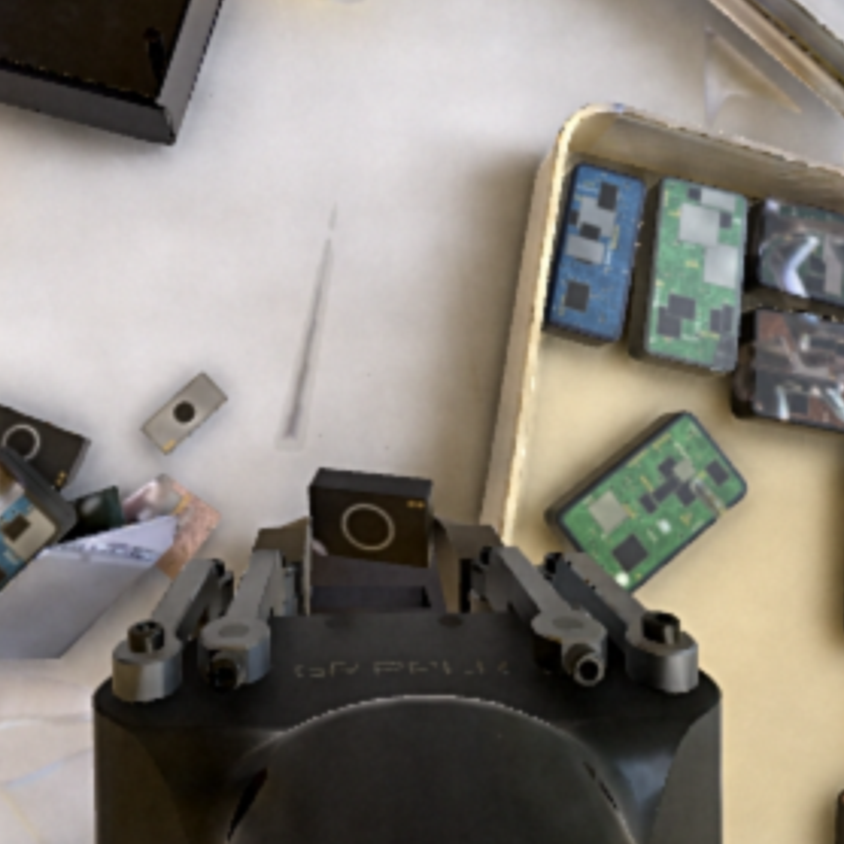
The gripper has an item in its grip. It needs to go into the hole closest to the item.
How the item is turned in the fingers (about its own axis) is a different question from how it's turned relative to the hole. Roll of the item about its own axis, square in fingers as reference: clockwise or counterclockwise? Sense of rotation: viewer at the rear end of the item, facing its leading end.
Clockwise
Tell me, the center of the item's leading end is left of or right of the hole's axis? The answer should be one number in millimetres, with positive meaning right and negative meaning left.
0.2
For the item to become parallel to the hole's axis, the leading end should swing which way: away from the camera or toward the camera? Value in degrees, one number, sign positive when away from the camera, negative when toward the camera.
-8
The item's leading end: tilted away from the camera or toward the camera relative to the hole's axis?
Away
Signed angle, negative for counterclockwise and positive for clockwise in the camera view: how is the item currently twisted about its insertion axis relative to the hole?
19°
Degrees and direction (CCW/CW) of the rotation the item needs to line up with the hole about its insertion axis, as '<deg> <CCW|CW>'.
19 CCW
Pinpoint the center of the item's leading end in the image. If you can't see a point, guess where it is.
[372, 550]
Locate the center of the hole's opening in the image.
[369, 596]
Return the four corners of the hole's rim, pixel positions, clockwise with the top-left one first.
[309, 585], [424, 586], [431, 608], [310, 607]
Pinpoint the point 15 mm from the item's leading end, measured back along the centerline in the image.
[371, 507]
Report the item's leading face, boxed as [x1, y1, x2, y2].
[311, 532, 434, 569]
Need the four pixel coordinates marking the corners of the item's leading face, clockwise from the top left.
[321, 532], [434, 546], [429, 569], [311, 553]
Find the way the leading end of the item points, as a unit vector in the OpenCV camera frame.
[0.05, 0.95, 0.32]
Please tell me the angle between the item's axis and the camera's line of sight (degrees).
53°
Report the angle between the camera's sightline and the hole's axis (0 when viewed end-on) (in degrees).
57°
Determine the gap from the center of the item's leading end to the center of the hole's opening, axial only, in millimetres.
16.0 mm
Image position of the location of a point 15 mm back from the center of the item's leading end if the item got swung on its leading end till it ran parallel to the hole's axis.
[375, 504]
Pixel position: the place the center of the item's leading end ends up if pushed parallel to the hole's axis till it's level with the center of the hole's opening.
[370, 597]
